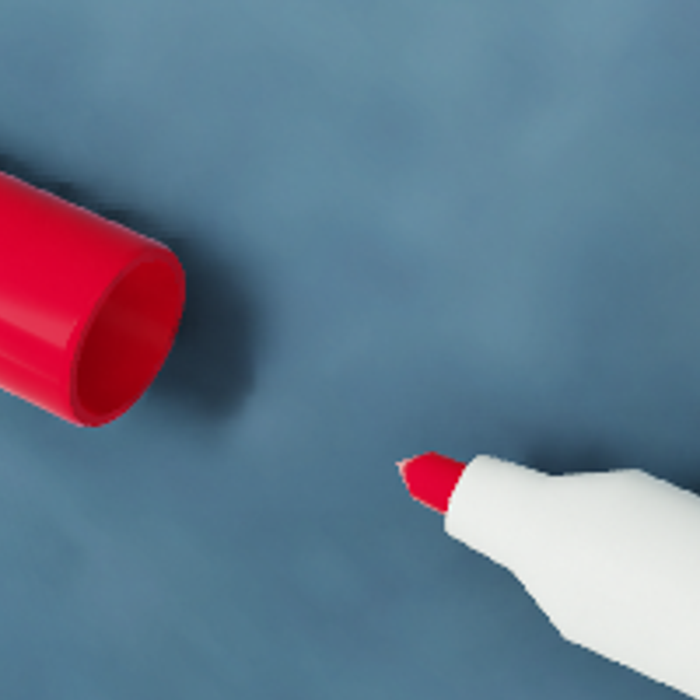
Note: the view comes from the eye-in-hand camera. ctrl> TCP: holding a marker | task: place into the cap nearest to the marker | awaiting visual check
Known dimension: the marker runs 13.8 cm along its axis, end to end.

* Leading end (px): [396, 463]
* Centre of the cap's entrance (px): [128, 338]
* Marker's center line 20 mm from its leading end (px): [620, 561]
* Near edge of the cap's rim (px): [92, 321]
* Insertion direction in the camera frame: [-0.87, -0.37, 0.32]
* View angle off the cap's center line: 63.1 degrees
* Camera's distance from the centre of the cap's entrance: 18.1 cm
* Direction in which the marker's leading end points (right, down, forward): [-0.87, -0.35, 0.34]
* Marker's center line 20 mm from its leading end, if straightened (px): [619, 567]
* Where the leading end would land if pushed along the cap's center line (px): [118, 332]

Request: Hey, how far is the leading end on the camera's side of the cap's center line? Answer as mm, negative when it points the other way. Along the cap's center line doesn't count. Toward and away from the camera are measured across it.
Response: 2.0

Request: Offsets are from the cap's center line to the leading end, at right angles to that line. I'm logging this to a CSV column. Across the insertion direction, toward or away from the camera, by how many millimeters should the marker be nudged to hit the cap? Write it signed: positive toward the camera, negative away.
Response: -2.0
